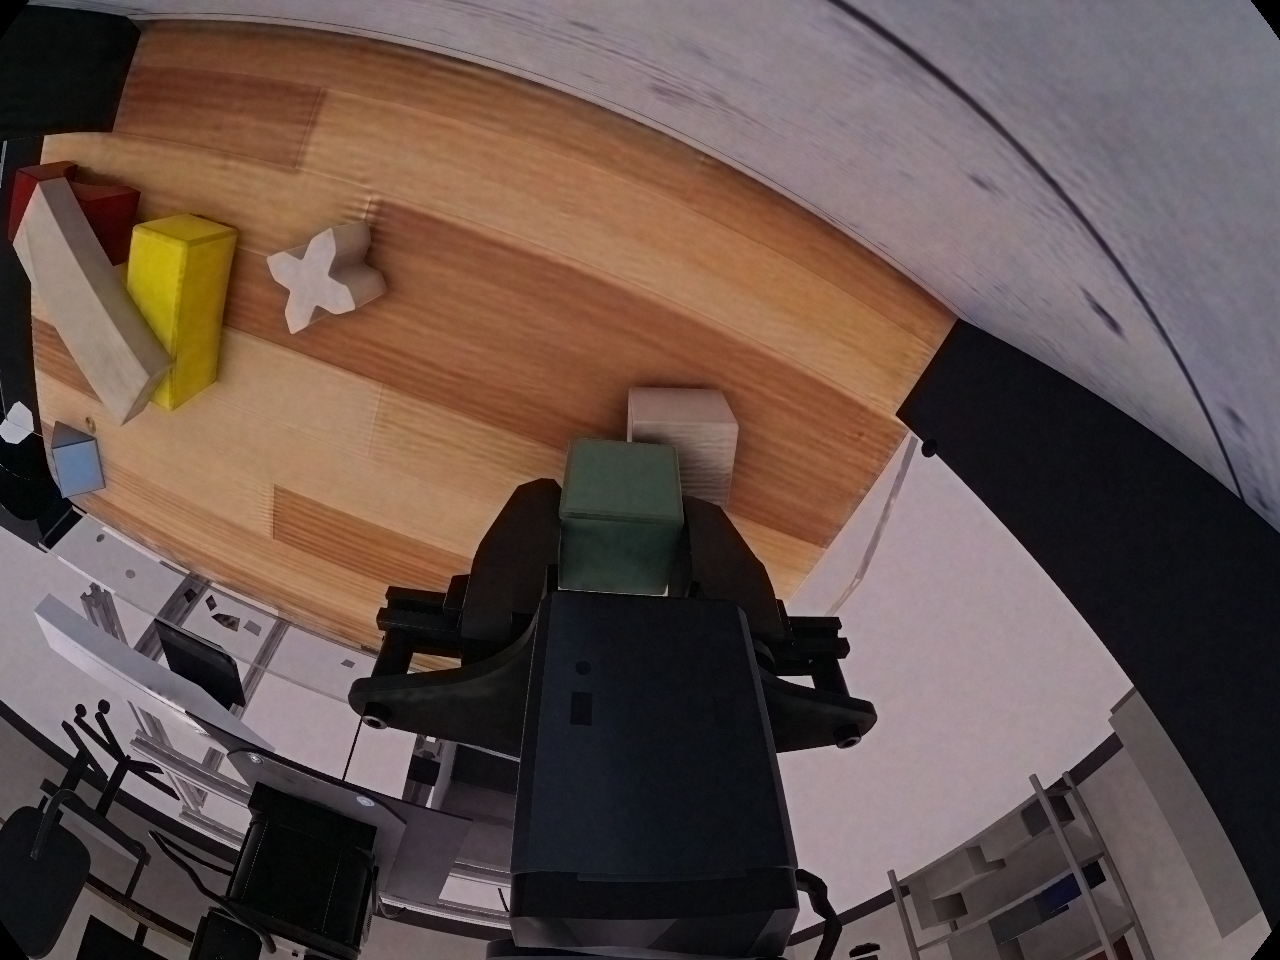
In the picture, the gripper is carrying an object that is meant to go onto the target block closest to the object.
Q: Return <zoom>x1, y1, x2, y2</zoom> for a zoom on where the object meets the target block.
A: <zoom>400, 300, 780, 680</zoom>
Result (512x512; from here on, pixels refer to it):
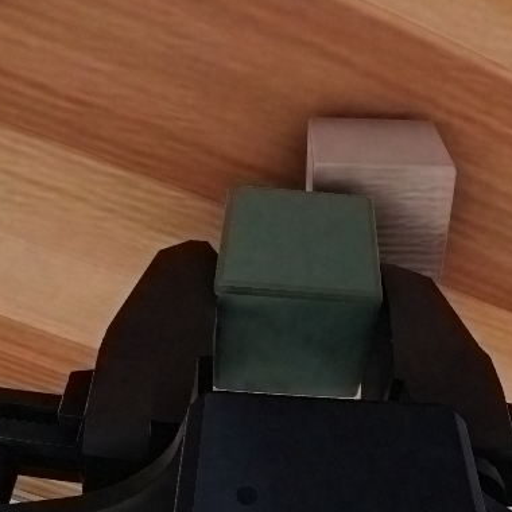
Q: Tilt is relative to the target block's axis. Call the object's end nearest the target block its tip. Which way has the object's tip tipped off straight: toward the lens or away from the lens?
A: Toward the lens, by 11°.
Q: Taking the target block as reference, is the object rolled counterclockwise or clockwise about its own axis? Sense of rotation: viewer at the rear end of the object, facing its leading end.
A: clockwise
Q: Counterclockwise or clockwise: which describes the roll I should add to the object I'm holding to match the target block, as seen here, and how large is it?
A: Counterclockwise, 4°.
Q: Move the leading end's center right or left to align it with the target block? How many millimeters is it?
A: 18.6 mm right
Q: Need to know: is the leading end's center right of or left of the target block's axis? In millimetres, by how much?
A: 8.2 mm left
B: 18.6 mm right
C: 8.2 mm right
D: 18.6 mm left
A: D
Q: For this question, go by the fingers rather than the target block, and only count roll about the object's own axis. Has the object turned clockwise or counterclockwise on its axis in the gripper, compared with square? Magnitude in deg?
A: 1 deg counterclockwise
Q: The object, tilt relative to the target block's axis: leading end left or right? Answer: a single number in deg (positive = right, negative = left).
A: 3
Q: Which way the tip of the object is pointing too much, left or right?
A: It points too much to the right.
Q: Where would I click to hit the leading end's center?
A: x=294, y=243
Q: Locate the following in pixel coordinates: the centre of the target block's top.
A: x=380, y=229
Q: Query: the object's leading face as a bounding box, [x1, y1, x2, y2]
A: [224, 181, 373, 297]
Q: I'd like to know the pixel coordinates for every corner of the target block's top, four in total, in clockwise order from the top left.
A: x=312, y=164, x=458, y=168, x=441, y=286, x=307, y=285
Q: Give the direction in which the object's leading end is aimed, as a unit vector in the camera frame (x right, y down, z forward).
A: [-0.02, -0.67, 0.75]
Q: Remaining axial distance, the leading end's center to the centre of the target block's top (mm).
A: 3.1 mm
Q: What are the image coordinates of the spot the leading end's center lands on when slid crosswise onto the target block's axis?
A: x=382, y=236
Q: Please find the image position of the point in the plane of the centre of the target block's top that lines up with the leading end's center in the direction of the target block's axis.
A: x=294, y=236
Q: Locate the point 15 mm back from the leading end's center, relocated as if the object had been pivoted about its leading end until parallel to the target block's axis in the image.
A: x=295, y=283
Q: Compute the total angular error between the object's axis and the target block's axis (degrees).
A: 11
